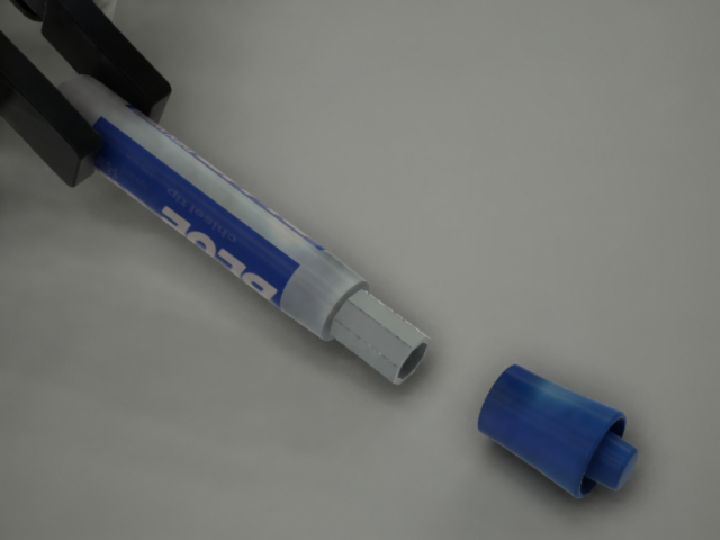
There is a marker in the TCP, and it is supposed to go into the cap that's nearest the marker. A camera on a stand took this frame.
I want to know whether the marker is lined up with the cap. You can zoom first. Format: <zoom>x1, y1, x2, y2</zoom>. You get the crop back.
<zoom>200, 150, 570, 520</zoom>
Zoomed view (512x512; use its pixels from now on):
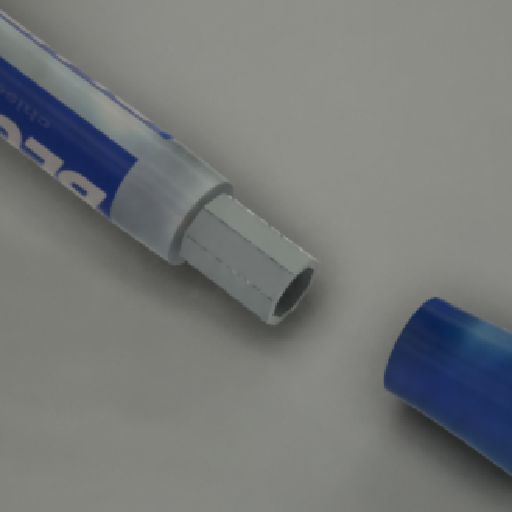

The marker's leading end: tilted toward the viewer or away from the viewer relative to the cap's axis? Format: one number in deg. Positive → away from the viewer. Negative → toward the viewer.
+8

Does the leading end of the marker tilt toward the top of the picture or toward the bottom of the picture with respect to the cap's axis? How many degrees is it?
7° down

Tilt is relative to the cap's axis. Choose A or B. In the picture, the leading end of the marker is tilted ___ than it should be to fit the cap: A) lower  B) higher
A
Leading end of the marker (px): [293, 292]
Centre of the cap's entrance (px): [414, 344]
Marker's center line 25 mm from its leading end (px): [173, 201]
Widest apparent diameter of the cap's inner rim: 97 px
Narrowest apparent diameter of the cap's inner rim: 31 px
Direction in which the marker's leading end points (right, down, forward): [0.76, 0.55, -0.35]
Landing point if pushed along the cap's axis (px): [408, 357]
